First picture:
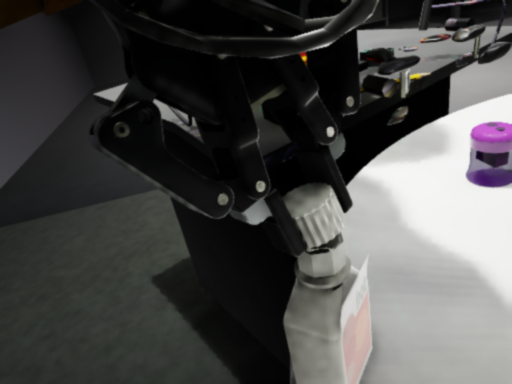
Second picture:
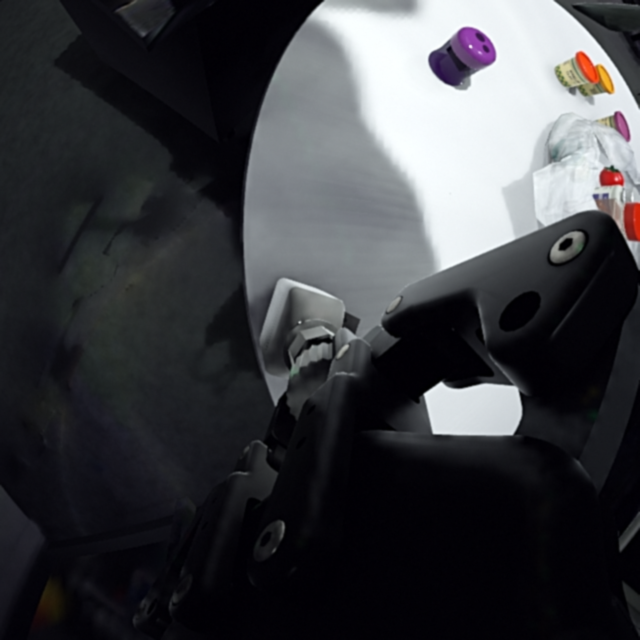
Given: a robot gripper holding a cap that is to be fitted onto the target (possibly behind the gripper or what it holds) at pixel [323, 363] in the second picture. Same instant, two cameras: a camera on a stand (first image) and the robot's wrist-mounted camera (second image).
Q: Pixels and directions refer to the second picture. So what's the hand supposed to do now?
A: Tilt the cap's rear end 15° right, pivoting on its leading end. Move the cap 3.9 mm up in the image. Then slide it straight on.
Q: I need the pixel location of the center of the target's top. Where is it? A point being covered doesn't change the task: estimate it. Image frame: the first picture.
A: x=318, y=238
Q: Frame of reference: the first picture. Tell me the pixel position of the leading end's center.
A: x=315, y=228
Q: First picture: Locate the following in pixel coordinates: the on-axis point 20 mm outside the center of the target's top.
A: x=314, y=208
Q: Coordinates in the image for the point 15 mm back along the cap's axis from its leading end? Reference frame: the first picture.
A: x=304, y=205
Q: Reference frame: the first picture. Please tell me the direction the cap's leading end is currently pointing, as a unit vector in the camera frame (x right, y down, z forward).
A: [0.43, 0.82, 0.39]
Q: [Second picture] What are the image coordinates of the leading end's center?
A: x=328, y=379
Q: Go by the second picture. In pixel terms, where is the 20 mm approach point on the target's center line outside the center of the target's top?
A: x=335, y=380
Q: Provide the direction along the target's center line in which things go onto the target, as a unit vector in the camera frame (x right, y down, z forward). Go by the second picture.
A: [-0.23, -0.20, 0.95]
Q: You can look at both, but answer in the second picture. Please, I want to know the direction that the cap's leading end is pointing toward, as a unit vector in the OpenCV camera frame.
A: [0.03, -0.21, 0.98]
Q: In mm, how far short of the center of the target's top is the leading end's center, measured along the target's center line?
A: 9.8 mm
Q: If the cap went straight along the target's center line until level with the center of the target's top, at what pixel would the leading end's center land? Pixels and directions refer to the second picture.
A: x=323, y=371
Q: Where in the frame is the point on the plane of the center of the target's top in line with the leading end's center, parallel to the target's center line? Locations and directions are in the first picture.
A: x=317, y=243
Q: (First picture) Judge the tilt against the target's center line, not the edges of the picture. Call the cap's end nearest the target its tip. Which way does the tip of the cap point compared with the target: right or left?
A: Right
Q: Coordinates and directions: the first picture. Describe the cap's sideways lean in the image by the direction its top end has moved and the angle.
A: Left, 15°
